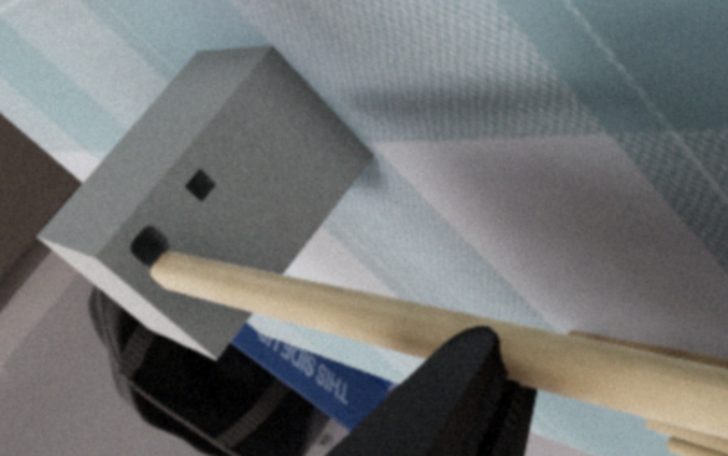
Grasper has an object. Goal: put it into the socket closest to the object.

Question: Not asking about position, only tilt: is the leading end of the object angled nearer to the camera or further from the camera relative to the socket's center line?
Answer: Further
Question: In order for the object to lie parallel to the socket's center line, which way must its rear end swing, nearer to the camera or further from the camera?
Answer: Further
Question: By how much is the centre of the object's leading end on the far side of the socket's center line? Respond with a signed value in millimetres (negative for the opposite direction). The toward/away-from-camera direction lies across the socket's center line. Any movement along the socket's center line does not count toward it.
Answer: -2.4
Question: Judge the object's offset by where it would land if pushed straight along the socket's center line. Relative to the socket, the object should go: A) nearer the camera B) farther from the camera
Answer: B
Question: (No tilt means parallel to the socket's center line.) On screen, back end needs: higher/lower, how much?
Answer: Lower, 2°
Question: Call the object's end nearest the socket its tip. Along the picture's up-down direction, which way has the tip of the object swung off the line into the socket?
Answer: Downward
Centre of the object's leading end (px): x=168, y=270
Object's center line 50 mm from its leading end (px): x=300, y=301
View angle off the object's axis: 21°
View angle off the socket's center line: 22°
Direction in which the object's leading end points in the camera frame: [-0.55, -0.07, 0.83]
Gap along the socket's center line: 17.1 mm
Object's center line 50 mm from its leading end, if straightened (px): x=307, y=317
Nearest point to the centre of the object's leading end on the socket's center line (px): x=186, y=257
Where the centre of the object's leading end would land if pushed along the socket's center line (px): x=132, y=258
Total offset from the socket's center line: 4.0 mm
